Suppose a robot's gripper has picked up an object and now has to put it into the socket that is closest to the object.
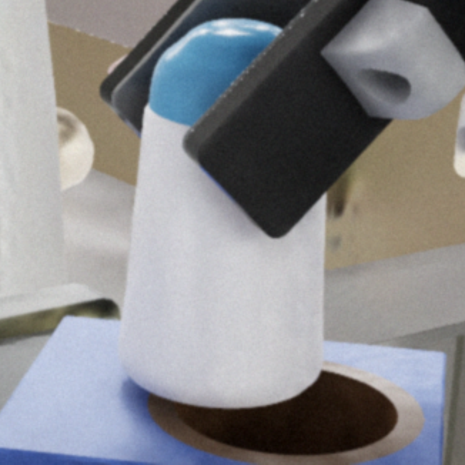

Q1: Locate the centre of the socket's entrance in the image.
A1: (286, 407)

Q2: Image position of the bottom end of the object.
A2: (219, 371)

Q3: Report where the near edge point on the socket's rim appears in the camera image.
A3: (285, 455)

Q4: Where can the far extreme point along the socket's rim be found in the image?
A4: (286, 365)

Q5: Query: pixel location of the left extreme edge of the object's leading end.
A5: (121, 364)

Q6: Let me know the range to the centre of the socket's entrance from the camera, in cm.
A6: 28.2 cm

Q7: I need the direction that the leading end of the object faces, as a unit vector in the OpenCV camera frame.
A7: [-0.08, 0.95, 0.29]

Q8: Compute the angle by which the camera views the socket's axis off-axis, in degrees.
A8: 67°

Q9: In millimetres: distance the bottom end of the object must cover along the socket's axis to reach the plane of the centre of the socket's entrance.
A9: 2 mm

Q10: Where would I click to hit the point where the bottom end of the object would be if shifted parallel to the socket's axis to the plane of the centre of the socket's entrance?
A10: (218, 382)

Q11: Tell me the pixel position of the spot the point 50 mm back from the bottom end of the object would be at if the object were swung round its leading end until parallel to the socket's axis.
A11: (236, 81)

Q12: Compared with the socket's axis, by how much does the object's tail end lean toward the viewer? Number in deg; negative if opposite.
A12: 1

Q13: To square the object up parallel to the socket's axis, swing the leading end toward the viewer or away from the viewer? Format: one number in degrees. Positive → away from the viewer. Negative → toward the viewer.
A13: -1

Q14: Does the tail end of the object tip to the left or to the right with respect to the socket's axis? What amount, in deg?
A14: 0°

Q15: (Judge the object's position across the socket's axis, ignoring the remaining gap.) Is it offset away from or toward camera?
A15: Away

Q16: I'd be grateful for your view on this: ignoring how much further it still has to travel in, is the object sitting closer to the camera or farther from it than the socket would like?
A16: farther
